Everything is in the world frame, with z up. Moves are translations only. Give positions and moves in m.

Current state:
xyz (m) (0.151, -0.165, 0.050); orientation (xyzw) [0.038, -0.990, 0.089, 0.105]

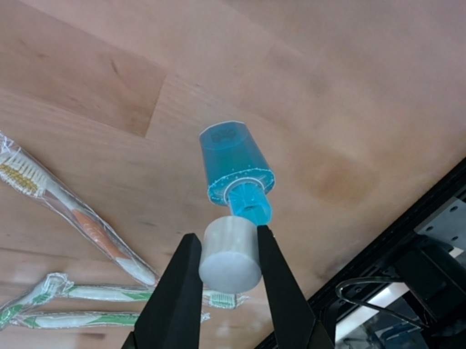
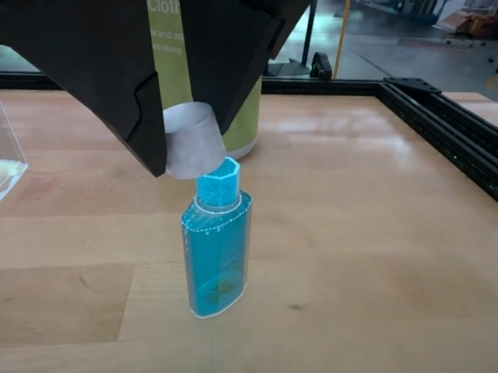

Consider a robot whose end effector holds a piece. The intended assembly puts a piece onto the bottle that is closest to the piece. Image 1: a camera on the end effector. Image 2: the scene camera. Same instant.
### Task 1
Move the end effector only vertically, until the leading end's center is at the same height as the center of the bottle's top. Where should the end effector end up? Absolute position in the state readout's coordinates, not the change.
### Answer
(0.151, -0.165, 0.043)
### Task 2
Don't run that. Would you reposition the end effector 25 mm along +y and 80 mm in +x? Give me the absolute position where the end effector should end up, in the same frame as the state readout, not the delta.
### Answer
(0.231, -0.140, 0.050)
